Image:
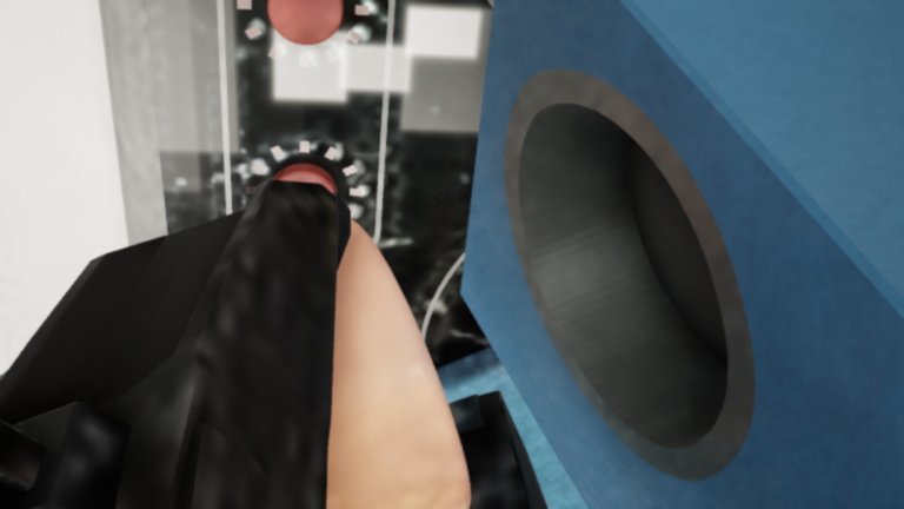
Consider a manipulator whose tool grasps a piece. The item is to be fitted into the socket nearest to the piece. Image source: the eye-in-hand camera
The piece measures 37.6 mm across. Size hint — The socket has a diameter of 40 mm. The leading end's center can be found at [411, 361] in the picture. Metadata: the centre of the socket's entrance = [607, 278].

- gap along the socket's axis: 0.0212 m

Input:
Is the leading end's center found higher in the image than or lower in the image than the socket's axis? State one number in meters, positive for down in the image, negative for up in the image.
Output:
0.0004
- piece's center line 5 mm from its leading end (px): [371, 378]
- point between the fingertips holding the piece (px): [345, 322]
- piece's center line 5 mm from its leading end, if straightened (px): [372, 377]
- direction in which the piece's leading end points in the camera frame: [0.90, -0.36, 0.23]

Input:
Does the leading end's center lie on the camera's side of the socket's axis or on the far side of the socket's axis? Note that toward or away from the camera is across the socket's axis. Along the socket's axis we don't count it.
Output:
far side
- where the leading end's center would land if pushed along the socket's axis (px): [565, 299]

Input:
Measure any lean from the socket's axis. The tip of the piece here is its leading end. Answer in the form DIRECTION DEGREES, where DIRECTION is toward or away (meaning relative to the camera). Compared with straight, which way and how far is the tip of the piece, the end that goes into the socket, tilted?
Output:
toward 4

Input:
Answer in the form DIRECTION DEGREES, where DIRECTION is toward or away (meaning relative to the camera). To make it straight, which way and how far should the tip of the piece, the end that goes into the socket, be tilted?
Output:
away 4
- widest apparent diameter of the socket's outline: 369 px
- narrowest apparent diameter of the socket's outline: 164 px
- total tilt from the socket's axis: 4 degrees
